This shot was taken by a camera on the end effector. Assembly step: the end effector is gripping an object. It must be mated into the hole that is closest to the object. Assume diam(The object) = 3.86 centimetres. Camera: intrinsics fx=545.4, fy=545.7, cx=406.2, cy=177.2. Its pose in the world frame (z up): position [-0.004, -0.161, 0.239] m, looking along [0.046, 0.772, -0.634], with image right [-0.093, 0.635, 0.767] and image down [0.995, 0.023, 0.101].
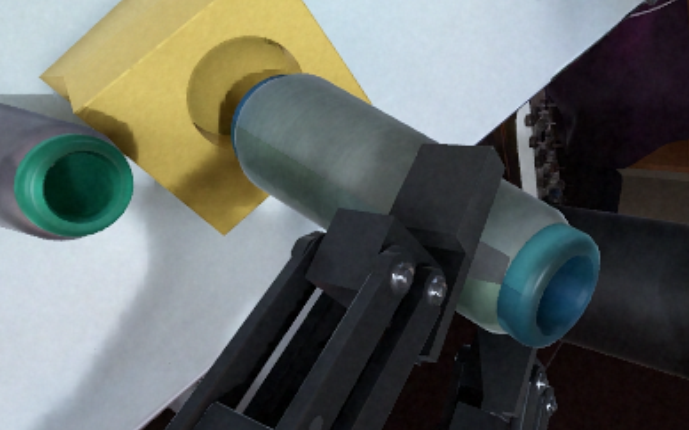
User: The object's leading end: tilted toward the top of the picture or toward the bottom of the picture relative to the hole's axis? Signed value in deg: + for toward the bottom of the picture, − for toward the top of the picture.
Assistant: 4
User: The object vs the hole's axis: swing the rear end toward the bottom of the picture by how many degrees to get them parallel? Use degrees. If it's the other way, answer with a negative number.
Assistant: 4
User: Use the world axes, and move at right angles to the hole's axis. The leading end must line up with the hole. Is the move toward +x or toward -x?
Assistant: -x
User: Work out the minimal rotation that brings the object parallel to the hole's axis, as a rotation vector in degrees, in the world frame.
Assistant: [4, 6, 0]
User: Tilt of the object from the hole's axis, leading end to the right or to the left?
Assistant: Left
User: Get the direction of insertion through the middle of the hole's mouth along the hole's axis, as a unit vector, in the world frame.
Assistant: [-0.34, 0.21, -0.92]
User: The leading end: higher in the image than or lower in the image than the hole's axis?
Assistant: Lower
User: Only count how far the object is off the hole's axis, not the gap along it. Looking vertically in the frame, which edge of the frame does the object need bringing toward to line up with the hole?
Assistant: The top edge
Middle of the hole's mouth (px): (249, 96)
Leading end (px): (283, 128)
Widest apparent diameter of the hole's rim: 121 px
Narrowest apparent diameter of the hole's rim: 113 px
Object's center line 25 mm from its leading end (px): (324, 152)
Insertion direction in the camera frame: [-0.54, -0.43, 0.73]
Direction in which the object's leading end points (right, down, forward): [-0.62, -0.34, 0.70]
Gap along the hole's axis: 24.8 mm
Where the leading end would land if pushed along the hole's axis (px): (257, 102)
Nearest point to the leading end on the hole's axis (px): (275, 121)
